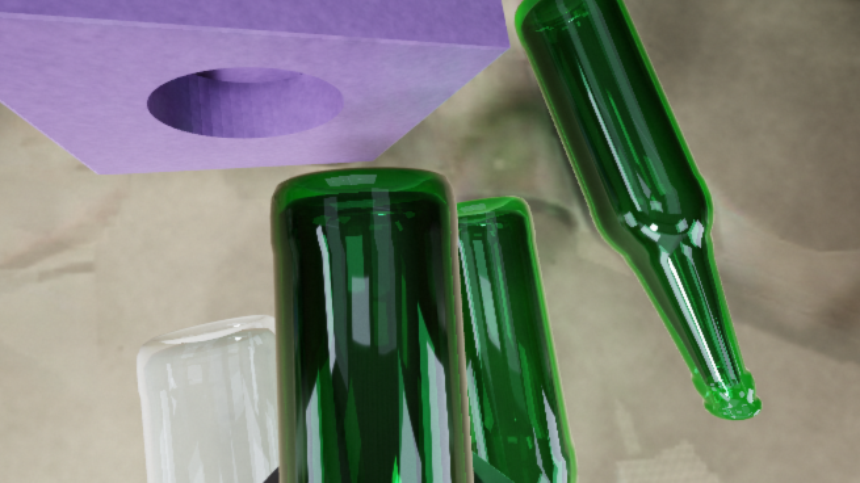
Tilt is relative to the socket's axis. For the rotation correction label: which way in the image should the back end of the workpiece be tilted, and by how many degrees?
Right, 4°
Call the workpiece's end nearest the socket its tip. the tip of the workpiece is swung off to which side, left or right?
right
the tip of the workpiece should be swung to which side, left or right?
left
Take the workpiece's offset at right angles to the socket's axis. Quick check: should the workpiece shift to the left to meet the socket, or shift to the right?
It should shift to the left.
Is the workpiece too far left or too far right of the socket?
right
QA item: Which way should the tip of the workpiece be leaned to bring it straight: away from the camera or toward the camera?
The tip should be leaned 3° away from the camera.
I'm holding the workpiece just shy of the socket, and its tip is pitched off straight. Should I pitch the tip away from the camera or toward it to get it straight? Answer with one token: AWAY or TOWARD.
AWAY
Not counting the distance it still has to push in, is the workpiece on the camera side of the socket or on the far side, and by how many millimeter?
On the camera side, 7 mm.
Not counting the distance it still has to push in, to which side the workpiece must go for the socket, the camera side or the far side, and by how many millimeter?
To the far side, 7 mm.
